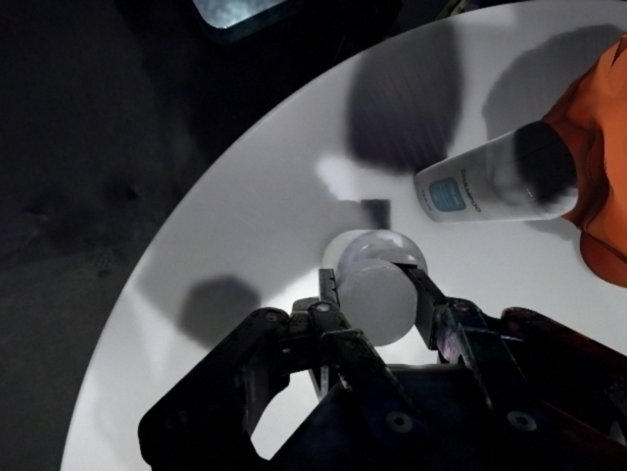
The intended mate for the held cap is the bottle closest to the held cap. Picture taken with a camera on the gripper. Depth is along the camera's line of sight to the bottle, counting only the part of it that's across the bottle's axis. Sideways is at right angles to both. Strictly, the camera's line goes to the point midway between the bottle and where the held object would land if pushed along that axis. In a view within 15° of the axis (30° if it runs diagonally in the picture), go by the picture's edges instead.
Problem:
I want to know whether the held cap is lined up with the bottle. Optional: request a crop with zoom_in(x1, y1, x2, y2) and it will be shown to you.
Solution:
zoom_in(250, 200, 470, 420)
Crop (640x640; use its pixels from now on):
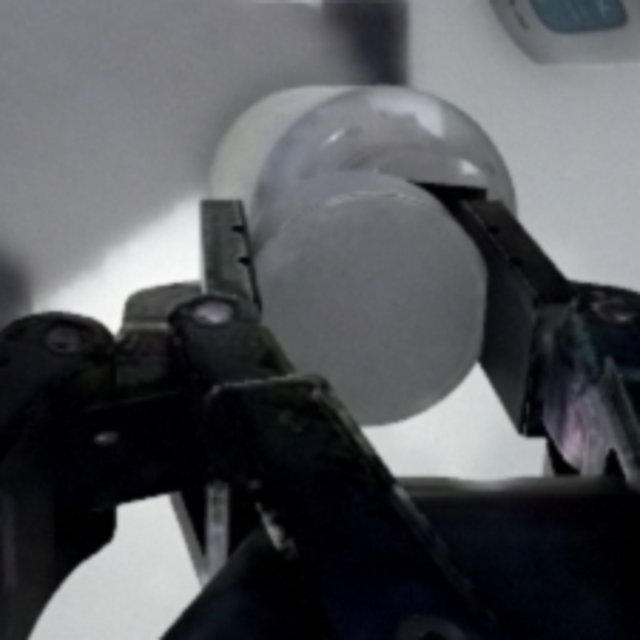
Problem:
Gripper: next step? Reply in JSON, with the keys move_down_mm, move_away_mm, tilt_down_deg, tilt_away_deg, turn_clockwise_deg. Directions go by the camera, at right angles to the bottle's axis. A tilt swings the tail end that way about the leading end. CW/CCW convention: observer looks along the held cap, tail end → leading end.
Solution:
{"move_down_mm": -11.4, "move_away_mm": 12.3, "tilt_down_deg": -13, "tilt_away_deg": -2, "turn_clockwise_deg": 0}
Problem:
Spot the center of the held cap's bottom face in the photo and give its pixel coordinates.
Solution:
(348, 272)
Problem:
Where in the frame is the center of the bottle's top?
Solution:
(426, 241)
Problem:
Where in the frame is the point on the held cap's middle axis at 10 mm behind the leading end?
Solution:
(359, 296)
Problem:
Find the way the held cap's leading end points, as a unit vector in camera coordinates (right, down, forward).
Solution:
[-0.02, -0.23, 0.97]
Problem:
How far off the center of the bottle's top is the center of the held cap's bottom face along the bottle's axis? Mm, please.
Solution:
6.7 mm
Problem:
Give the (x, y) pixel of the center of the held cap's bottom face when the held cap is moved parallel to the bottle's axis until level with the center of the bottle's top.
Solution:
(338, 265)
